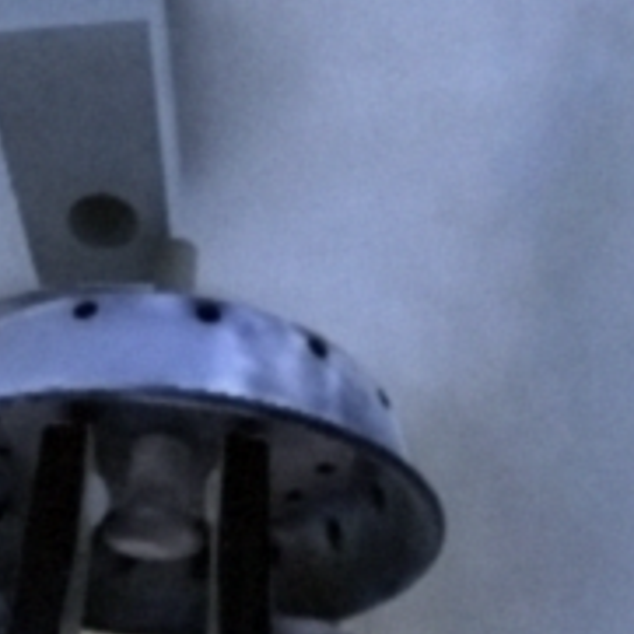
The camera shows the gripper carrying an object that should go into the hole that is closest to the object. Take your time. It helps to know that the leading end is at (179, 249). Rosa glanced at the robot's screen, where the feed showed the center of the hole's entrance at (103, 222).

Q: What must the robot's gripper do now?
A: Shift the object 15 mm to the left and 3 mm nearer to the camera. Then guide it straight in.
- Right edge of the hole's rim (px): (139, 225)
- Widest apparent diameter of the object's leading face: 41 px
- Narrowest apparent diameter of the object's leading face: 29 px
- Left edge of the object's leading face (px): (158, 246)
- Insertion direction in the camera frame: [0.07, -0.73, 0.68]
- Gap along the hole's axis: 2 mm
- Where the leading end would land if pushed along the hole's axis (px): (179, 241)
